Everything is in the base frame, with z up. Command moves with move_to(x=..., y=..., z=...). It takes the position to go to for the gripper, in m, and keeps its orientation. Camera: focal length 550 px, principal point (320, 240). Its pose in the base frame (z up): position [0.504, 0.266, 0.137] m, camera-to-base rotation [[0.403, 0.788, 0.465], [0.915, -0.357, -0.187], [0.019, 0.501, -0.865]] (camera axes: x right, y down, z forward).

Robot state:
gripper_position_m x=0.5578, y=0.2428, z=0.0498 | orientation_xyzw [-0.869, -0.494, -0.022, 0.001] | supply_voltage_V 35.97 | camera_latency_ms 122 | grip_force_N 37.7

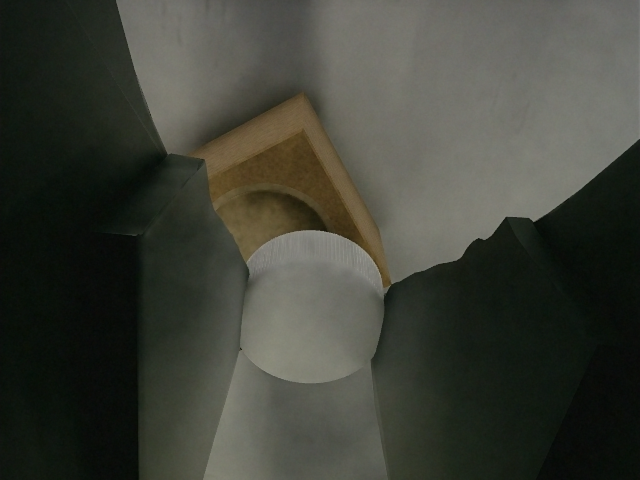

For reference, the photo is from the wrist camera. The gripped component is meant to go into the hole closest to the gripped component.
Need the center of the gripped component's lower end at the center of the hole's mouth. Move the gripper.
move_to(x=0.5552, y=0.2331, z=0.0297)
